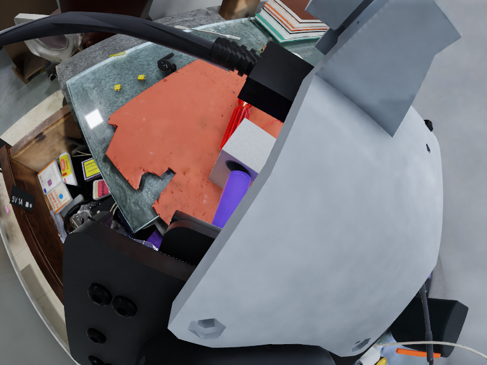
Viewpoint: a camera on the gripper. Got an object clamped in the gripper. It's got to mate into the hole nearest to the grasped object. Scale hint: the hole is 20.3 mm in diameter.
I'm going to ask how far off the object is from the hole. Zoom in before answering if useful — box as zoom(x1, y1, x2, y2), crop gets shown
zoom(170, 140, 280, 250)
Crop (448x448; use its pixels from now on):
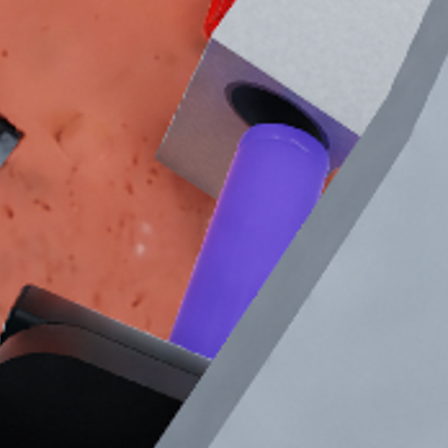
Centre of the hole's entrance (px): [276, 120]
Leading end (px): [285, 149]
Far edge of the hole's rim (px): [266, 136]
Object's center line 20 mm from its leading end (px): [257, 236]
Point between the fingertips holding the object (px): [201, 394]
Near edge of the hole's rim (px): [287, 101]
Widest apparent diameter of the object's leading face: 92 px
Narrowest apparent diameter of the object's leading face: 52 px
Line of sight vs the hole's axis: 67 degrees
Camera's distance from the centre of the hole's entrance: 16.3 cm
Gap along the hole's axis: 2.7 mm
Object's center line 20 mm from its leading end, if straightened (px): [233, 234]
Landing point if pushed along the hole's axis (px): [292, 138]
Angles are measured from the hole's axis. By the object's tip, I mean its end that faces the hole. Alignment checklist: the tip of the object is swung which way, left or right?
left
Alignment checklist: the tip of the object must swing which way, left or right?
right
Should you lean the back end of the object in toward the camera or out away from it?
away
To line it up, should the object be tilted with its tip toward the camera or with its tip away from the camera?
Tilt it 14° with its tip toward the camera.
